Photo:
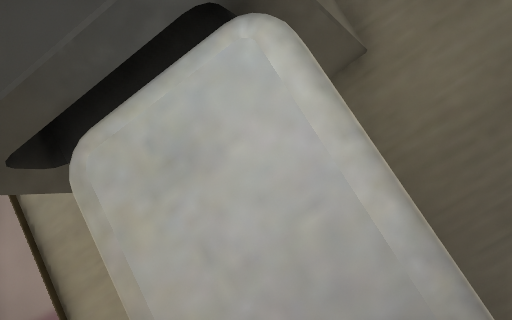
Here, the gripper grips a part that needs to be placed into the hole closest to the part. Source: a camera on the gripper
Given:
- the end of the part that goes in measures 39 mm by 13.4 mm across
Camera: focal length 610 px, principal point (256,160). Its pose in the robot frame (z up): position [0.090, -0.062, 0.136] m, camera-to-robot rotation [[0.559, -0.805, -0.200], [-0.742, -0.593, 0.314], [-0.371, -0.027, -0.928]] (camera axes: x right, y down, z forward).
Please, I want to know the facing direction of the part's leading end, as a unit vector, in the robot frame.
[0.32, 0.94, -0.11]
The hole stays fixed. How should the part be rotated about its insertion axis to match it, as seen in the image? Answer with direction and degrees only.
counterclockwise 5 degrees
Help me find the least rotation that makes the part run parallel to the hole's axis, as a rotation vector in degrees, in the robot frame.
[6, -2, -2]
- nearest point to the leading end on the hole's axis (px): (131,110)
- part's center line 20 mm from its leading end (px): (234,197)
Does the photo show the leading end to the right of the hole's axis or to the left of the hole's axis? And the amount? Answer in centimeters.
right, 0.7 cm
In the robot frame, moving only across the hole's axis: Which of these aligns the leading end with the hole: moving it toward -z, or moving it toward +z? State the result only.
+z
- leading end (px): (170,83)
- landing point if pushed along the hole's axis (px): (161,68)
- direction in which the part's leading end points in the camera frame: [-0.48, -0.81, 0.33]
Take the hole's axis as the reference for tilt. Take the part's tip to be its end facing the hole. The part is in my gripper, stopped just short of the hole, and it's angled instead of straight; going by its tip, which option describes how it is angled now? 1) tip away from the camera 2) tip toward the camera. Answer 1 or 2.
1
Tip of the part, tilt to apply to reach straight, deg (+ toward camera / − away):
7°
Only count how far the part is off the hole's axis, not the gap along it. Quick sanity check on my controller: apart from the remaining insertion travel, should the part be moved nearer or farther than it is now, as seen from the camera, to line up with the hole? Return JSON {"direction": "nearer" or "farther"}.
{"direction": "farther"}
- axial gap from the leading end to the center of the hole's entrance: 0.3 cm
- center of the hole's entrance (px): (123,95)
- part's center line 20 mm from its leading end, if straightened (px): (236,200)
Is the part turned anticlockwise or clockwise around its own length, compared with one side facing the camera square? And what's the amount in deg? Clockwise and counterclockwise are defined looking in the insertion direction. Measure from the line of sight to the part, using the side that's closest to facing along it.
anticlockwise, 16°
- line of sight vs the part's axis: 60°
